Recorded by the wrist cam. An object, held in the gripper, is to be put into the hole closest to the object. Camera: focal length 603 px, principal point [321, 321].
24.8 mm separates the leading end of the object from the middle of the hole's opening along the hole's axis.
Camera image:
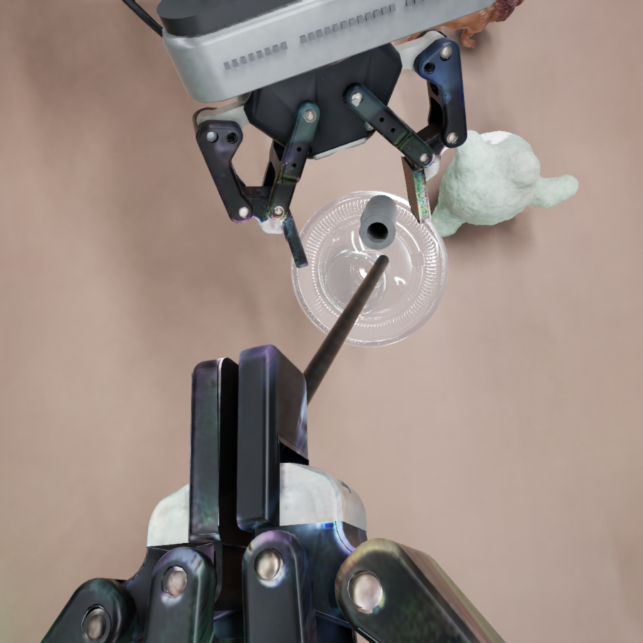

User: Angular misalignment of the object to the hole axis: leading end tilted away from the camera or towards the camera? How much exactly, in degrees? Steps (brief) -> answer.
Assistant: If it were straight, the object would be seen about 19° from end-on
It's seen about 16° from end-on
Its tail end leans 19 - 16 = 3° towards the camera, so its leading end points away from the camera
Final answer: Away, 3°

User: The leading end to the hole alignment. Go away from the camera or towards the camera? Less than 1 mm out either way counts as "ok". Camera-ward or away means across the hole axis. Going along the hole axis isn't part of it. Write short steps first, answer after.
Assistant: Leading end at [383, 260], hole at [377, 232]
Gap along the axis ≈ 24.8 mm
Pushed straight in, it lands at [385, 244]
Its miss has a component of 11.0 px away from the camera
Scale that way ≈ 1.88 px/mm
Offset = 11.0 / 1.88 = 5.9 mm
Final answer: Towards

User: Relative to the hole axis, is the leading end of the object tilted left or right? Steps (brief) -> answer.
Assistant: Leading end at [383, 260]
50 mm back along its center line: [364, 290]
If it were straight, that would be at [378, 301]
The difference has a component of 14.7 px left
At about 2.48 px/mm, that's 14.7 / 2.48 = 5.9 mm
Its tail end leans asin(5.9 / 50) = 7° that way, so its leading end points right
Final answer: Right
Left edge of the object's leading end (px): [377, 259]
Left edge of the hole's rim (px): [366, 231]
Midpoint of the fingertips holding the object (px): [261, 371]
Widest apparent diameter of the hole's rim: 21 px
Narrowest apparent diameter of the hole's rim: 20 px
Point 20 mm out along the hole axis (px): [375, 244]
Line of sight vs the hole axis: 17°
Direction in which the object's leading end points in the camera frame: [0.24, -0.34, 0.91]
